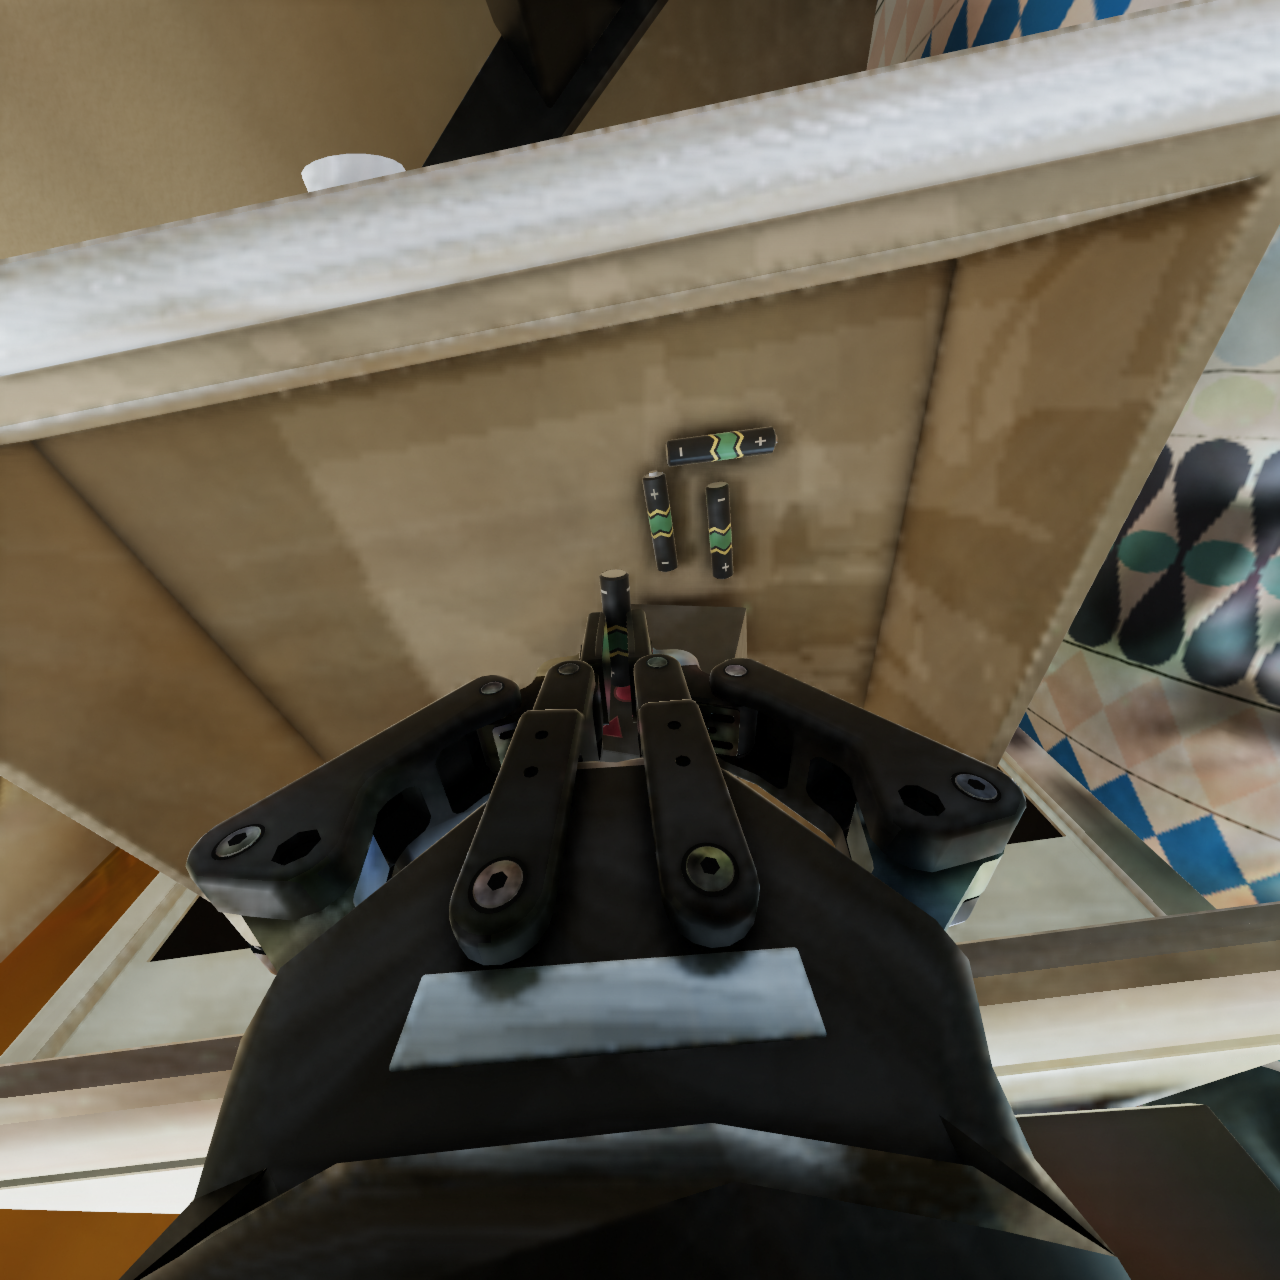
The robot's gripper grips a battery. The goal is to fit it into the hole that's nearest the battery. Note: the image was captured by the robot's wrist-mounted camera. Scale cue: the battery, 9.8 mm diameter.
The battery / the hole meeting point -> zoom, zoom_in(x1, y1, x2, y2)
zoom_in(560, 600, 690, 730)
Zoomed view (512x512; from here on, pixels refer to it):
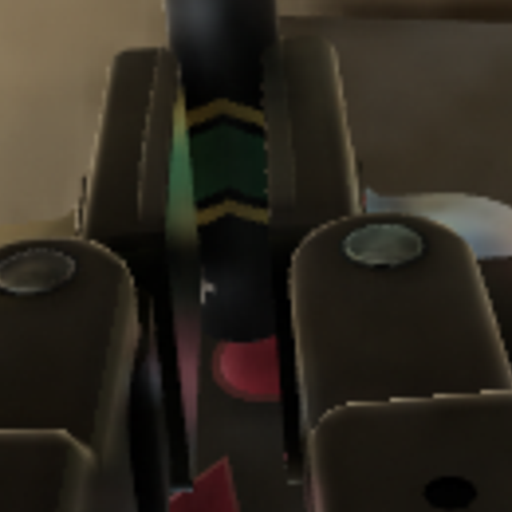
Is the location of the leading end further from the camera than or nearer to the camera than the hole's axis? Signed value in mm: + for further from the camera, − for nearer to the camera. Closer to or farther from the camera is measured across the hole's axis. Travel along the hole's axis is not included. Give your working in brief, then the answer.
Leading end at [247, 330], hole at [275, 355]
Gap along the axis ≈ 2.2 mm
Pushed straight in, it lands at [251, 347]
Its miss has a component of 13.2 px further from the camera
Scale that way ≈ 6.88 px/mm
Offset = 13.2 / 6.88 = 1.9 mm
Answer: 1.9
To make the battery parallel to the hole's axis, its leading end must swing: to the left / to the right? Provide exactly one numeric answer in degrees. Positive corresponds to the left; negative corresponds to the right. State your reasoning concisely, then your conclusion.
Leading end at [247, 330]
30 mm back along its center line: [224, 43]
If it were straight, that would be at [182, 67]
The difference has a component of 46.5 px to the right
At about 11.66 px/mm, that's 46.5 / 11.66 = 4.0 mm
Its tail end leans asin(4.0 / 30) = 8° that way, so its leading end points to the left
Answer: -8
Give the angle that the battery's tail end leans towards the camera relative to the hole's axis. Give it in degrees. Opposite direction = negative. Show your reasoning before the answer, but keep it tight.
If it were straight, the battery would be seen about 50° from end-on
It's seen about 56° from end-on
Its tail end leans 56 - 50 = 6° further from the camera, so its leading end points nearer to the camera
Answer: -6
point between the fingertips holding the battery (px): [233, 141]
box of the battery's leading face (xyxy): [203, 305, 292, 356]
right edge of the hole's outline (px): [329, 341]
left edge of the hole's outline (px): [221, 368]
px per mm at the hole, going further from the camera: 6.9
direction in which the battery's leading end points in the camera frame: [0.05, 0.88, 0.47]
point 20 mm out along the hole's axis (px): [236, 188]
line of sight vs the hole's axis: 49 deg
